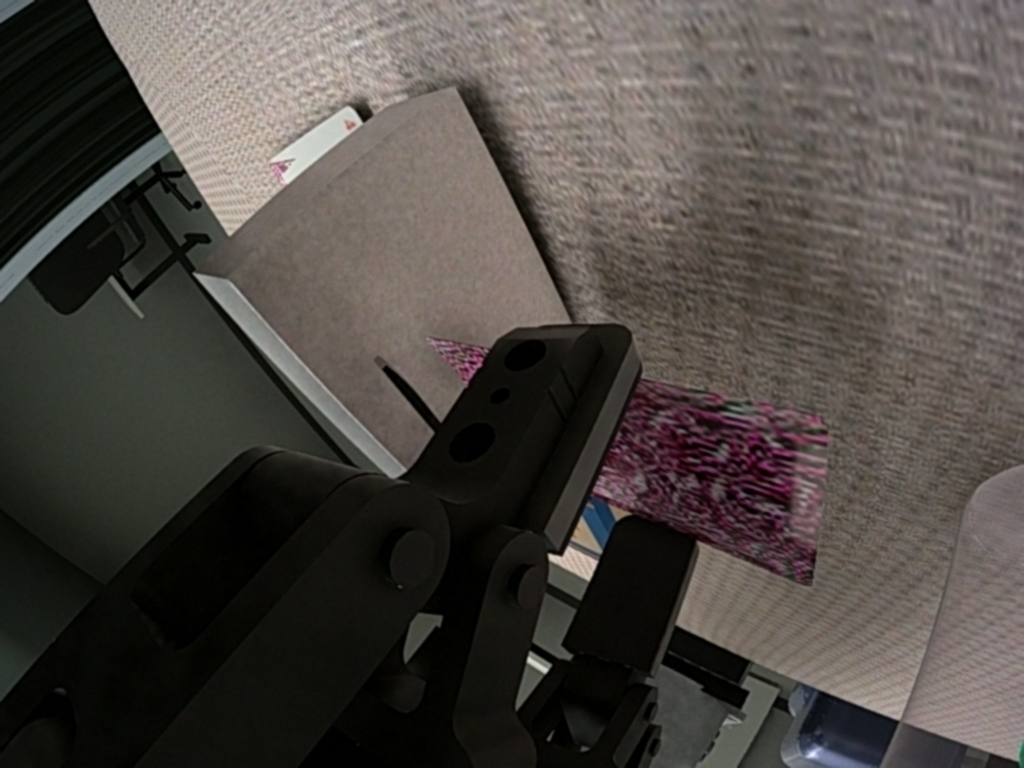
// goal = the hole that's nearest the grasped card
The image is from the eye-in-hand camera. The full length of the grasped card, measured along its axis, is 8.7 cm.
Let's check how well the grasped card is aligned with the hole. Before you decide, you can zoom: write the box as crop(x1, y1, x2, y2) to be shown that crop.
crop(240, 138, 870, 768)
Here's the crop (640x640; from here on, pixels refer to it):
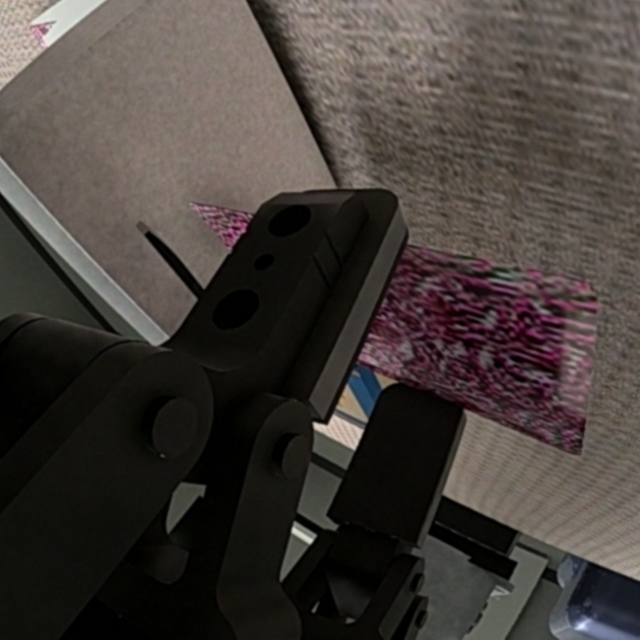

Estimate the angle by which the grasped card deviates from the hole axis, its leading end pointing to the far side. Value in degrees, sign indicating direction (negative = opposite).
+4

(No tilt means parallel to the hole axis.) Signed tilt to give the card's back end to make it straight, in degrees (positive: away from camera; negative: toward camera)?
+4°

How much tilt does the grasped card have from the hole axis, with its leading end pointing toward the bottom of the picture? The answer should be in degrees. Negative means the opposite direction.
0
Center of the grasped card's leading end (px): (247, 276)
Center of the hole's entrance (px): (207, 301)
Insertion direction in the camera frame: [-0.73, -0.22, 0.65]
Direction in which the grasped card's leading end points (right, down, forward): [-0.69, -0.20, 0.70]
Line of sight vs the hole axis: 45 degrees
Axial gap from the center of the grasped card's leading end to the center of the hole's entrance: 10.8 mm
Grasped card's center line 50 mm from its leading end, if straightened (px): (419, 337)
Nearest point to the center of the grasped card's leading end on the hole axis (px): (234, 313)
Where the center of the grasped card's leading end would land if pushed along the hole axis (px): (219, 266)
